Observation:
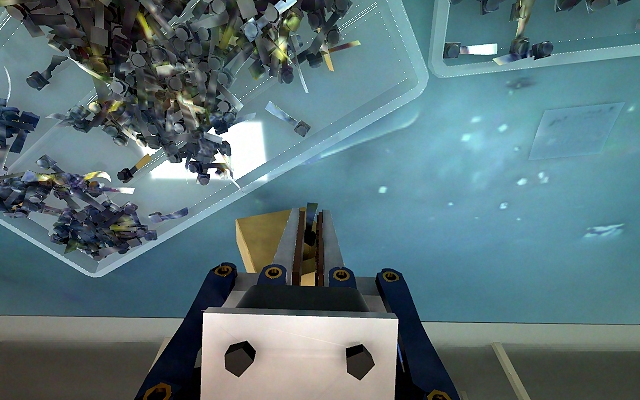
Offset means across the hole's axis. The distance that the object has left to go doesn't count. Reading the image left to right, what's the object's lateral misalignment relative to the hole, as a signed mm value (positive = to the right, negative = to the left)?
+1.5 mm
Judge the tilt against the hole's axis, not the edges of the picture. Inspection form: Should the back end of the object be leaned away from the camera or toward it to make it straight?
The back end should be leaned 3.1° toward the camera.
